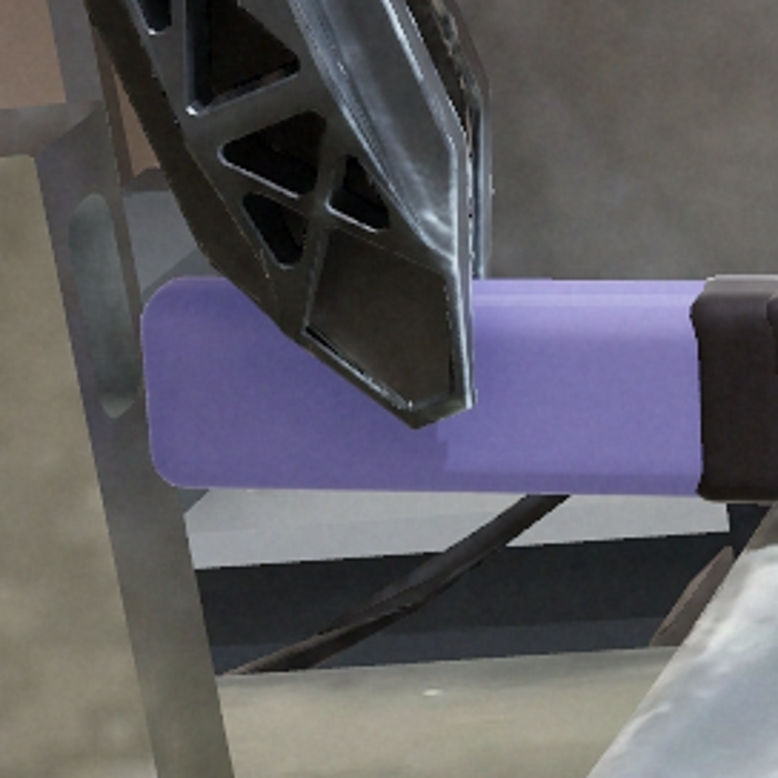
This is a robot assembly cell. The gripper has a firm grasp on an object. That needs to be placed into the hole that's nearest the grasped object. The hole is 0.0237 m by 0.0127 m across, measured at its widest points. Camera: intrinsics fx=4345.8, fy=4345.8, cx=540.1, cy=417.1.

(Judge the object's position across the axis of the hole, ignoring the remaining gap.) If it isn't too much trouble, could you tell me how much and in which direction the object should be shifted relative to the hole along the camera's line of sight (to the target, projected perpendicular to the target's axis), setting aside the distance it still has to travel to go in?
5.2 mm away from the camera

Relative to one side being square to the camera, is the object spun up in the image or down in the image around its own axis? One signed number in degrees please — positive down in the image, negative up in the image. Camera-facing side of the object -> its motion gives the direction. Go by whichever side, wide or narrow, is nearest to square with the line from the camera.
19.2

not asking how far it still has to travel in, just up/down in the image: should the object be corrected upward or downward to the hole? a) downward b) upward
b

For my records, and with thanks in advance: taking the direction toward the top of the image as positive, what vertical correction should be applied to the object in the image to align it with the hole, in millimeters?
+8.5 mm

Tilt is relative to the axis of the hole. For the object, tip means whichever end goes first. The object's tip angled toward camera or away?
toward

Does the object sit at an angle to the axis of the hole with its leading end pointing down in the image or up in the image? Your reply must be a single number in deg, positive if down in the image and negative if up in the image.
-4.9

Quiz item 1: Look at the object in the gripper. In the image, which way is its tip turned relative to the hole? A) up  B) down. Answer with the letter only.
A

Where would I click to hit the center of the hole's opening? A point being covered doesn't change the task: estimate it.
[105, 305]

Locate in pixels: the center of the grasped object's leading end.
[150, 382]

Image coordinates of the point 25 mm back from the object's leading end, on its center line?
[383, 385]

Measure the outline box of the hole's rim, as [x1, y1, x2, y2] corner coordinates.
[69, 193, 139, 417]

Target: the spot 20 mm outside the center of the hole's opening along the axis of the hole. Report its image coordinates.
[281, 291]

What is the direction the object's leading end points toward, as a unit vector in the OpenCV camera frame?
[-0.98, -0.01, 0.17]

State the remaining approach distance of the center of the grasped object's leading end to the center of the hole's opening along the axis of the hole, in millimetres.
6.6 mm

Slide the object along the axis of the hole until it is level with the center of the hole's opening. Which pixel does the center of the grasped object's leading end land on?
[92, 386]

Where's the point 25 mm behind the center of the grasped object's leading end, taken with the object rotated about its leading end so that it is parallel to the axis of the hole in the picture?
[375, 365]
